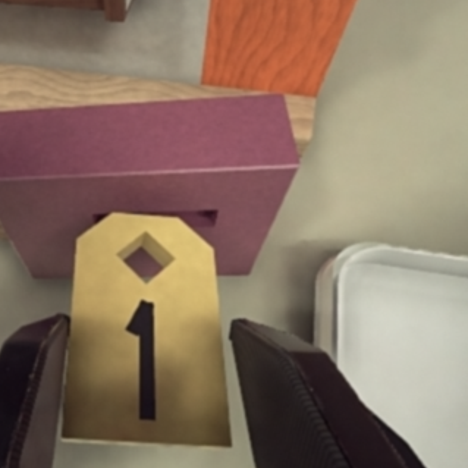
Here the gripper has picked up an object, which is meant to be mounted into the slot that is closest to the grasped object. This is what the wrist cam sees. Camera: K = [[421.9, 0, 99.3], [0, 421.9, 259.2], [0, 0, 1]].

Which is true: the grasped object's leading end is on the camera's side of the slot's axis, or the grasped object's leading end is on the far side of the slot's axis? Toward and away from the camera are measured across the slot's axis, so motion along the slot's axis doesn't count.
Camera's side
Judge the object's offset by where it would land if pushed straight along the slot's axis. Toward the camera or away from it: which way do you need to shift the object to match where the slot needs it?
Away
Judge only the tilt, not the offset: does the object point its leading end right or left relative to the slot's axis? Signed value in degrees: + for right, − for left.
0
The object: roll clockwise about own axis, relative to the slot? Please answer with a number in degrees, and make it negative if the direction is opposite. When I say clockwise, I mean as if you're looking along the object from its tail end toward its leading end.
11
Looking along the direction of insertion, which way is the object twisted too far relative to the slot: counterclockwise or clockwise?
clockwise
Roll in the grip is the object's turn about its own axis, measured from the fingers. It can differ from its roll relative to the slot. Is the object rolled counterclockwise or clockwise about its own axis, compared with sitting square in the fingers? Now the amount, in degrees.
5° clockwise
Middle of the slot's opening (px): (154, 220)
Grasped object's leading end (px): (143, 222)
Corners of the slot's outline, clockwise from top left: (92, 214), (218, 209), (214, 226), (95, 230)
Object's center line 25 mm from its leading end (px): (143, 306)
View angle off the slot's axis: 57°
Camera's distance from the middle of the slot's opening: 13.2 cm
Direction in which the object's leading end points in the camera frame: [0.04, -0.88, 0.47]
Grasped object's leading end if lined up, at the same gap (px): (154, 241)
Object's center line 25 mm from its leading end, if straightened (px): (144, 306)
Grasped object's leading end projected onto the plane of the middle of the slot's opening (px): (142, 200)
